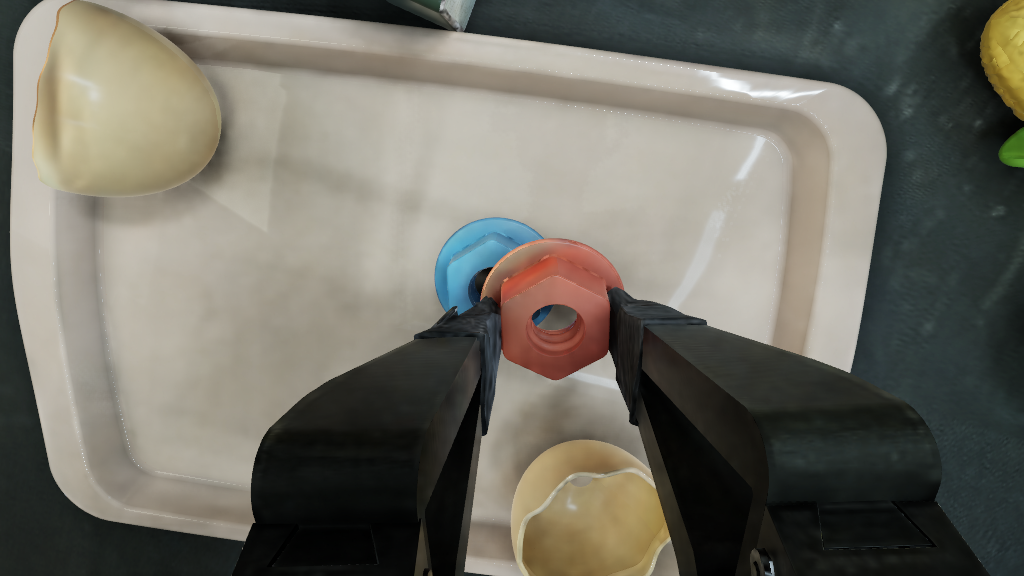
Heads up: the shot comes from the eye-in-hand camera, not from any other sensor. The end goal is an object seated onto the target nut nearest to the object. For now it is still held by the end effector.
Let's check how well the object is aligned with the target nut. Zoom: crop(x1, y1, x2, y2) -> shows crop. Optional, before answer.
crop(340, 230, 650, 540)
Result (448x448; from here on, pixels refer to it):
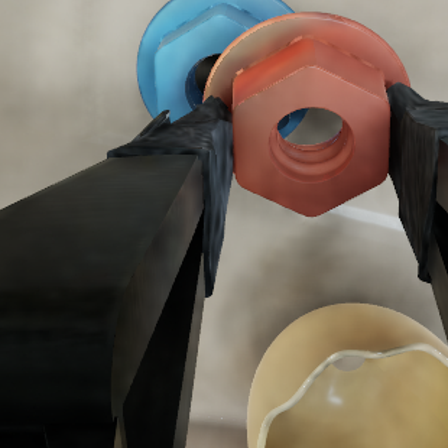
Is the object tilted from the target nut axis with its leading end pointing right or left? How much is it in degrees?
left, 4°
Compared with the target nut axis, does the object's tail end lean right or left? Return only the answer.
right
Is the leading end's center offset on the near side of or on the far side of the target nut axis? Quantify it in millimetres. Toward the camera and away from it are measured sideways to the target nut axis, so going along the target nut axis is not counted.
near side, 1.8 mm
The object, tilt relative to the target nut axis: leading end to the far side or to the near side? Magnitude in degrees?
near side, 10°
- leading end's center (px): (307,106)
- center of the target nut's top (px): (221,89)
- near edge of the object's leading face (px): (321,9)
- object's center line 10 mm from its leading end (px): (310,135)
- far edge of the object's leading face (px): (293,194)
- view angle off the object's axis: 27°
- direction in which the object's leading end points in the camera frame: [0.00, -0.43, 0.90]
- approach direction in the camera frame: [0.05, -0.27, 0.96]
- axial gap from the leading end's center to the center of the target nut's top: 10.3 mm
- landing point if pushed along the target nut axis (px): (306,89)
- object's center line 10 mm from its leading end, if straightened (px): (307,125)
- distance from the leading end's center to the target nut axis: 15.0 mm
